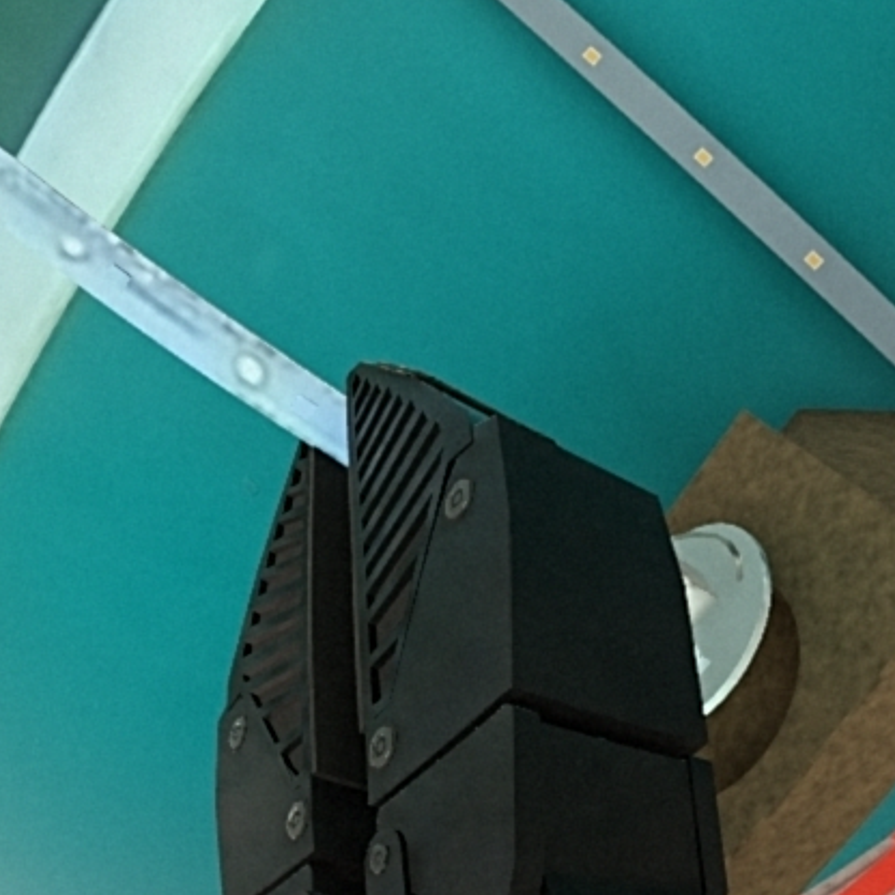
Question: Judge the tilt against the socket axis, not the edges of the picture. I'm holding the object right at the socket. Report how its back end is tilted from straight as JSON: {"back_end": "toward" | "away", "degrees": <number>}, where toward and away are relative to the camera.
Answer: {"back_end": "away", "degrees": 6}
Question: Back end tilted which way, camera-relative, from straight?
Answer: Away from the camera.
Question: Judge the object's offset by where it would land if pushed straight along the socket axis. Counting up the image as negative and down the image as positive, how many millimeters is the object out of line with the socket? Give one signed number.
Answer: -8 mm
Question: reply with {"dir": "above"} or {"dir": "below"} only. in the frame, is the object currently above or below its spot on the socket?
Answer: {"dir": "above"}
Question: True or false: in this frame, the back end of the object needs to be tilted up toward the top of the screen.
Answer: False
